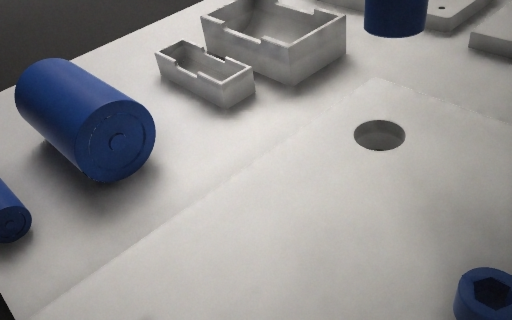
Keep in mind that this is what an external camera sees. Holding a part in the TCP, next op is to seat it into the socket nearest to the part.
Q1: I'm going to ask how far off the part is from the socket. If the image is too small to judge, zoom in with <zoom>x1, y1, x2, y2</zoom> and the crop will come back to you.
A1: <zoom>210, 0, 490, 280</zoom>
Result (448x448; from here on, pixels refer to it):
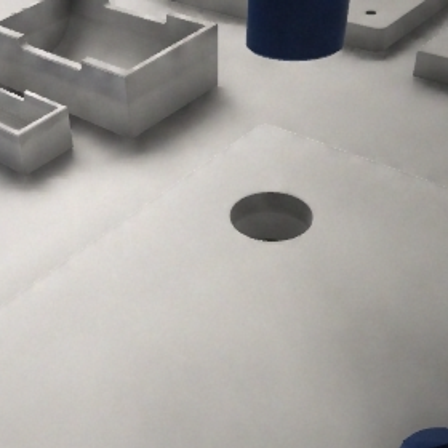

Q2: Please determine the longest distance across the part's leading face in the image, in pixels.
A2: 98 px

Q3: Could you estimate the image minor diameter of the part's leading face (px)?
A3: 31 px

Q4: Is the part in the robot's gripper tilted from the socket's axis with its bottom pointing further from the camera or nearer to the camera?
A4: nearer

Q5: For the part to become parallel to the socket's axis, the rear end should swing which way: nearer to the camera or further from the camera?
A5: nearer

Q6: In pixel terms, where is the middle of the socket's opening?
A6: (270, 215)

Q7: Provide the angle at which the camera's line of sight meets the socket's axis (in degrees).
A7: 52 deg

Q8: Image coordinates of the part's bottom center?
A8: (293, 45)

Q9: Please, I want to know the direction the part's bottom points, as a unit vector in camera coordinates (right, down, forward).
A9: [0.08, 0.83, 0.56]

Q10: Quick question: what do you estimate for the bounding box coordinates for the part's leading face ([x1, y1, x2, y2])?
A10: [245, 31, 343, 62]

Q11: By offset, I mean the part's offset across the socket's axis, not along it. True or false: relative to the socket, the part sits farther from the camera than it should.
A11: False

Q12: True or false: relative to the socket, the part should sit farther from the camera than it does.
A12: True

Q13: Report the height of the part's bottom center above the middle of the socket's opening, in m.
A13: 0.042 m

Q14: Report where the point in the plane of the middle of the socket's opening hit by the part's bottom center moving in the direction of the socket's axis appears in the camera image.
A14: (281, 233)

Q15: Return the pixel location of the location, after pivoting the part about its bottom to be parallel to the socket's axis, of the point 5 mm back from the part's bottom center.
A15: (295, 17)

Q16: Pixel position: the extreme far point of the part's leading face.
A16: (294, 31)

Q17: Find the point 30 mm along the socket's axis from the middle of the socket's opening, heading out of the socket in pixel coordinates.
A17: (278, 89)
